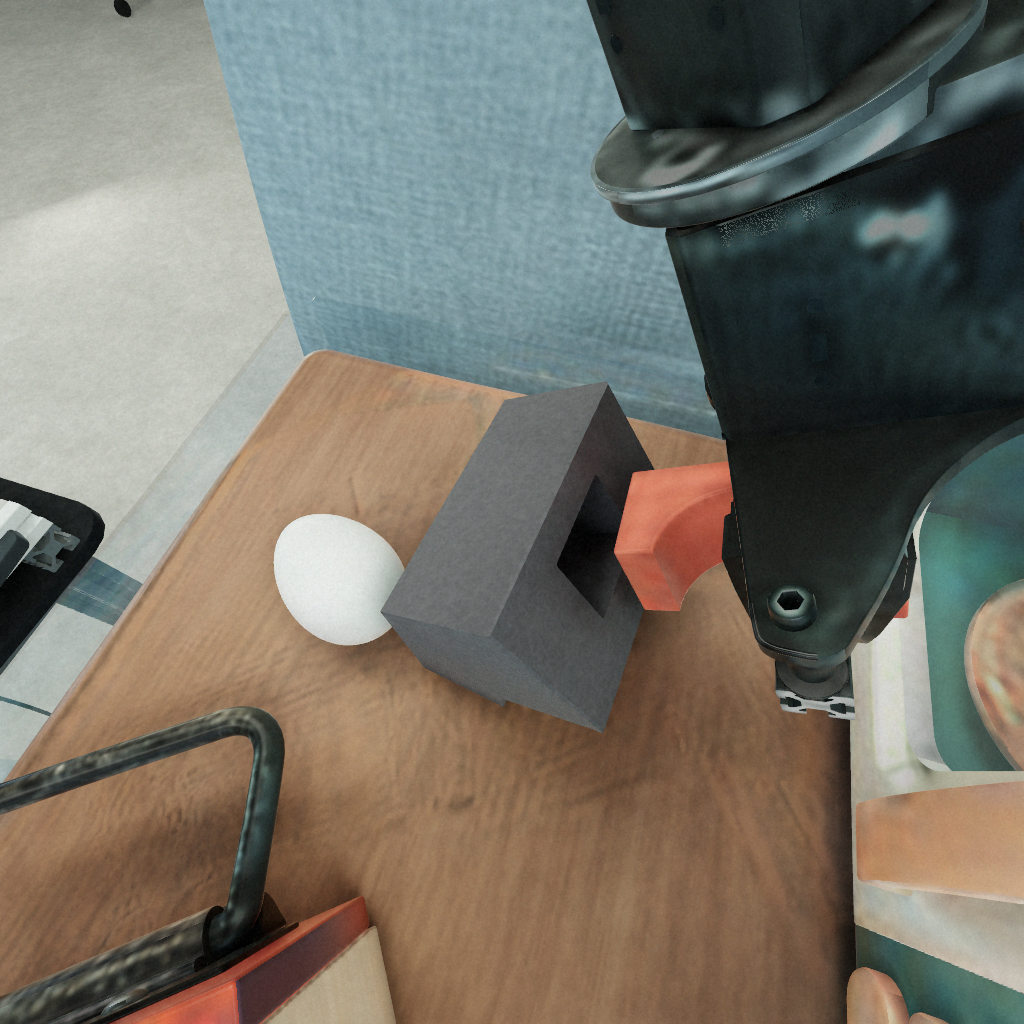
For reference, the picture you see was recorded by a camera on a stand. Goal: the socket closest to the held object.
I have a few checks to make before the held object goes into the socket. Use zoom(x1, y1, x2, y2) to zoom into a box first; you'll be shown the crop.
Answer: zoom(490, 380, 800, 690)
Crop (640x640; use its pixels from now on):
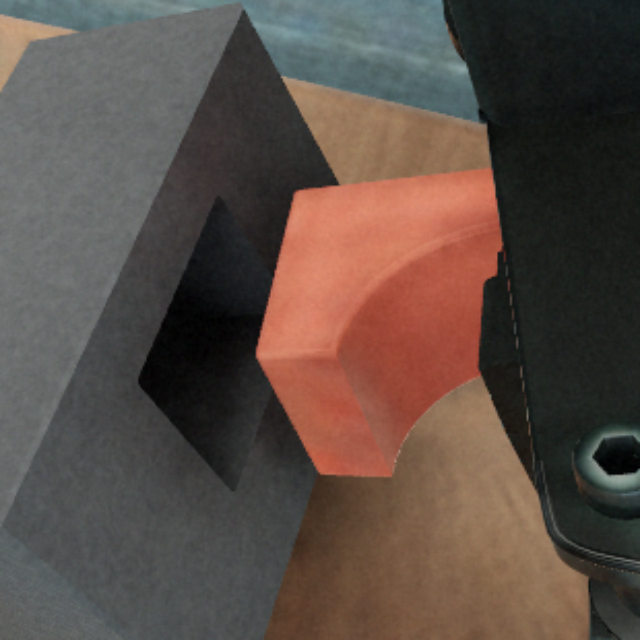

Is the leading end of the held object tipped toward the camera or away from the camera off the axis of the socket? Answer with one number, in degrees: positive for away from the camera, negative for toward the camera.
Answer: -8.3

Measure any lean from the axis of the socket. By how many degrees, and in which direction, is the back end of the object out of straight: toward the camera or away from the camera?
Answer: 8.3°, away from the camera

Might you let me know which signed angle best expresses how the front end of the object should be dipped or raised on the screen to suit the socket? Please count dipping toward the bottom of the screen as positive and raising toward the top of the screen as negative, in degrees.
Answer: -5.2°

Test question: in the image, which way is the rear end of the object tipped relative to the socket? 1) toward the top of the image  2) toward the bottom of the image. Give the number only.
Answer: 1

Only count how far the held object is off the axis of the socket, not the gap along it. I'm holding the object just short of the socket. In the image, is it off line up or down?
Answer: up

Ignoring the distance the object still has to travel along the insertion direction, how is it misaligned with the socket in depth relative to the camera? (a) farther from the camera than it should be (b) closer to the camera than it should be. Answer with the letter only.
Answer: a
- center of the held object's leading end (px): (305, 332)
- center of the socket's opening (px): (226, 345)
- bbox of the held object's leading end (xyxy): [252, 188, 347, 476]
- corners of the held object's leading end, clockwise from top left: (293, 188), (347, 313), (317, 476), (252, 356)
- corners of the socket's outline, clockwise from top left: (218, 193), (298, 316), (234, 494), (136, 382)
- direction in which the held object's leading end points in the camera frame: [-0.84, 0.07, 0.54]
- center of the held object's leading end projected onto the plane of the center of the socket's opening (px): (262, 330)
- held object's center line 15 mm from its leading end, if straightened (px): (412, 337)
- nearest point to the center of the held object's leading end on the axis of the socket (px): (270, 348)
